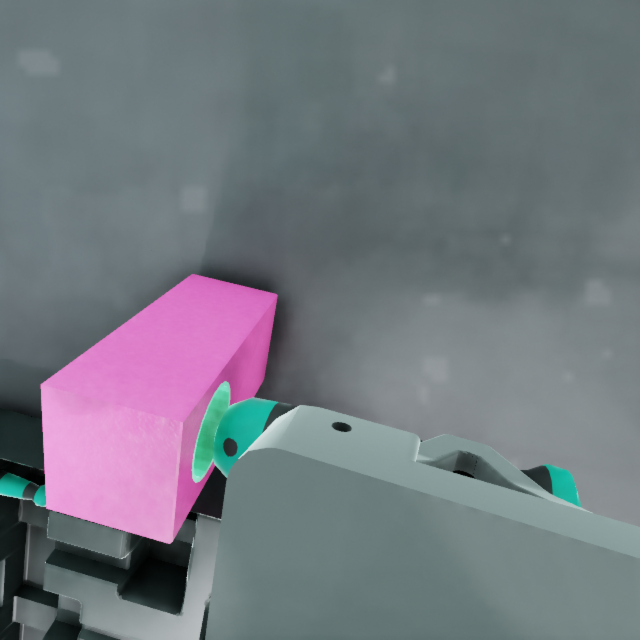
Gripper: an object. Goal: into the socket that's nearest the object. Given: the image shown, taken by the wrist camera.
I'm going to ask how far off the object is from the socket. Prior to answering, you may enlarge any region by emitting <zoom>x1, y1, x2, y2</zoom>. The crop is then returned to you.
<zoom>140, 350, 300, 510</zoom>
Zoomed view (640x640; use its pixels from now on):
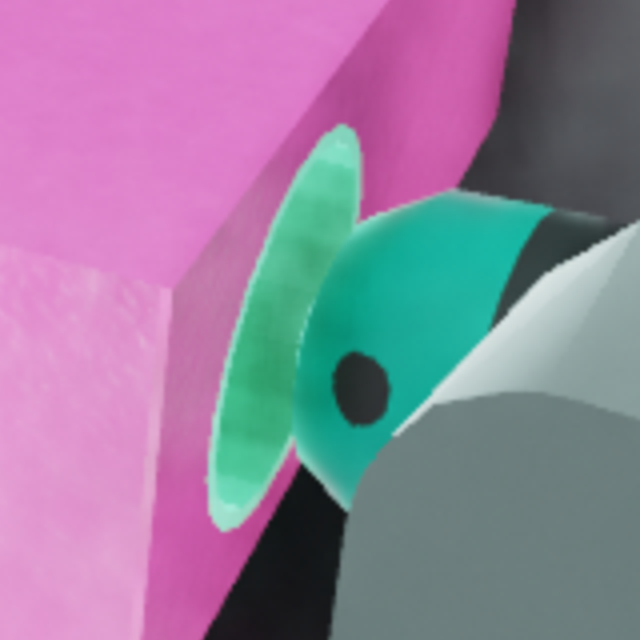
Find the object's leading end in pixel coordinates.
(321, 333)
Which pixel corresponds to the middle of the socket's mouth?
(290, 323)
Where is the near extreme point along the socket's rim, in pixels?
(245, 311)
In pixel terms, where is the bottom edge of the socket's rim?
(232, 512)
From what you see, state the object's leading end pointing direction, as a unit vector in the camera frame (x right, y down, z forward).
[-0.97, -0.19, 0.18]
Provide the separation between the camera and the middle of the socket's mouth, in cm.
16.7 cm
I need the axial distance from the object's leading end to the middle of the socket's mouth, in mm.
2 mm
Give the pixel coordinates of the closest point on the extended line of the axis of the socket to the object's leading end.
(315, 330)
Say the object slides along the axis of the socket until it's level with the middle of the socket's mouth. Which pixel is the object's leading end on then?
(297, 327)
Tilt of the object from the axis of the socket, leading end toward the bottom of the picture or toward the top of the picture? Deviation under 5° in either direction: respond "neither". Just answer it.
neither
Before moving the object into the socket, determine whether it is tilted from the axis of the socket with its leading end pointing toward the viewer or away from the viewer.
away
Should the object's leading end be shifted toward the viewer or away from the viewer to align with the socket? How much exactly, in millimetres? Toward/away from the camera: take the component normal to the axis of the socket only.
toward, 3 mm
